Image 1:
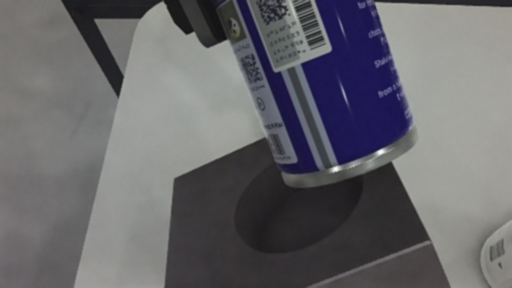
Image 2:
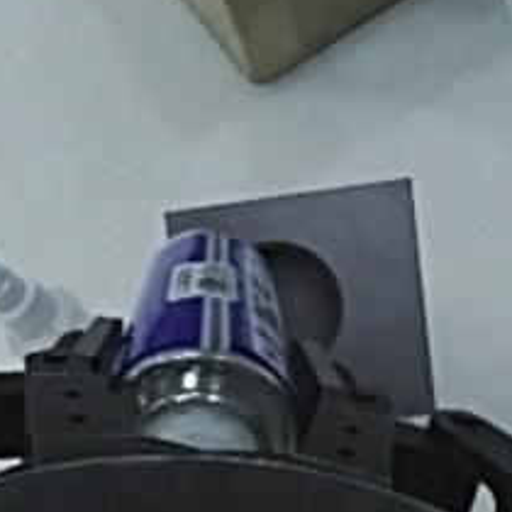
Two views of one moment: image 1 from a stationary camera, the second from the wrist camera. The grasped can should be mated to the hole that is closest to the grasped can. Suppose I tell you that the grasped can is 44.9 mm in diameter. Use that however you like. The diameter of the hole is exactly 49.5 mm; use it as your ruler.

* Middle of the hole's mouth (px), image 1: (296,196)
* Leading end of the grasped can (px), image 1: (350,158)
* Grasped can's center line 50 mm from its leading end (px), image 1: (294,7)
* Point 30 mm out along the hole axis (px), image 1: (259,134)
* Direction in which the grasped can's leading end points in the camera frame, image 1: [0.36, 0.92, 0.15]
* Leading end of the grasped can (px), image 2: (206,292)
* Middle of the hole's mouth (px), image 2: (274,310)
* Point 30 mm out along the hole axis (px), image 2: (284,306)
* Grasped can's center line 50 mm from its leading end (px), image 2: (202,360)
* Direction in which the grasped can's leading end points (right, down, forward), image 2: [0.06, -0.48, 0.87]
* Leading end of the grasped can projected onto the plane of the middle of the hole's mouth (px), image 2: (206,295)
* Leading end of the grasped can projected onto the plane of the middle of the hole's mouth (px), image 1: (363,185)

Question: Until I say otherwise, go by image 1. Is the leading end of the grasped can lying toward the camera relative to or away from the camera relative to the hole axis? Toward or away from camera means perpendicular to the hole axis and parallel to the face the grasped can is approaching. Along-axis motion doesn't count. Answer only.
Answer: Toward

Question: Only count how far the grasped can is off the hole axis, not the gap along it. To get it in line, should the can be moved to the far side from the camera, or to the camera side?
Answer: To the far side from the camera, 12 mm.

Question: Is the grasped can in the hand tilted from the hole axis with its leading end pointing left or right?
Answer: Left

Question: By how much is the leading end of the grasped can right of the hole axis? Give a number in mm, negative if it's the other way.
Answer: 22

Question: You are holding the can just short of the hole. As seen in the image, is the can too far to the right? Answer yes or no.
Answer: Yes

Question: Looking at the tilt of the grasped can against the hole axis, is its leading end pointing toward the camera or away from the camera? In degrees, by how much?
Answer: Toward, 24°

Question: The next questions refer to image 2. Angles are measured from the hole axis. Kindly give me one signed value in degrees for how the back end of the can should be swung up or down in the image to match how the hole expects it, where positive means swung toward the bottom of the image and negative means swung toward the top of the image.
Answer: -25°

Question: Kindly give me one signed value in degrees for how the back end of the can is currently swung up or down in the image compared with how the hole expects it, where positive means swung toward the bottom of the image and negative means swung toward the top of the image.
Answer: +25°

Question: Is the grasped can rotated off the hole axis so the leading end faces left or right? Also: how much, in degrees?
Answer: Right, 1°

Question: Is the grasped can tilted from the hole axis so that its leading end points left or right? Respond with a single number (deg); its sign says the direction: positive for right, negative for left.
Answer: 1
